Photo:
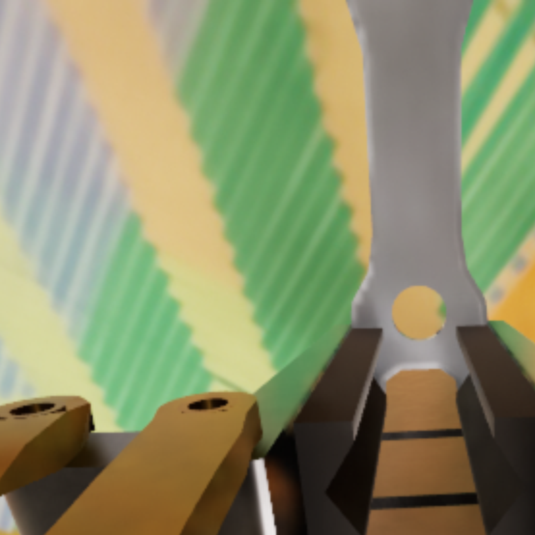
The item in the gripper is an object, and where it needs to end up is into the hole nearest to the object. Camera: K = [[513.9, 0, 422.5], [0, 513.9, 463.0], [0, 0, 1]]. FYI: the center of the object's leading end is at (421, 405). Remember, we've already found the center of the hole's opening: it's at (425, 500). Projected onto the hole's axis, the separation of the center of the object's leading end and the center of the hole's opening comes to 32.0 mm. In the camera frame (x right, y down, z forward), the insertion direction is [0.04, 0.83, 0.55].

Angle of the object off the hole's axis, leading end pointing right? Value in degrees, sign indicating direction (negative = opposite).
-0.9

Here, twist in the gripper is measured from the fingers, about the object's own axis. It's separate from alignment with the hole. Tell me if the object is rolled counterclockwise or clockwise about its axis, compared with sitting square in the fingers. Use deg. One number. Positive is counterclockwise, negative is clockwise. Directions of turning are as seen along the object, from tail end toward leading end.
-0.7

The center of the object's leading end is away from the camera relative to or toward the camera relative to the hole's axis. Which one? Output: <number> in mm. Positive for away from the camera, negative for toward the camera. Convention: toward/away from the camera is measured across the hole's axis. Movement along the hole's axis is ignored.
-0.2

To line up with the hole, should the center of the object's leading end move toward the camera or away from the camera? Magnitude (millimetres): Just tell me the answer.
0.2 mm away

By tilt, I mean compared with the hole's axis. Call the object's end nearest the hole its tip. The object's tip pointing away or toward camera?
toward

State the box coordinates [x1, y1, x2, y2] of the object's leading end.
[369, 402, 476, 409]

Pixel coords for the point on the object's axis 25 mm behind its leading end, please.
(419, 310)

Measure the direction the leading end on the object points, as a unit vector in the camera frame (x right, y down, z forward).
[0.03, 0.86, 0.50]

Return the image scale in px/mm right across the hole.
3.3

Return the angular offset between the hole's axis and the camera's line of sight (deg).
52.5

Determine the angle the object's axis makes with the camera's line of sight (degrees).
66.3

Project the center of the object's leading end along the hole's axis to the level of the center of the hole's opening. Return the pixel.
(426, 501)
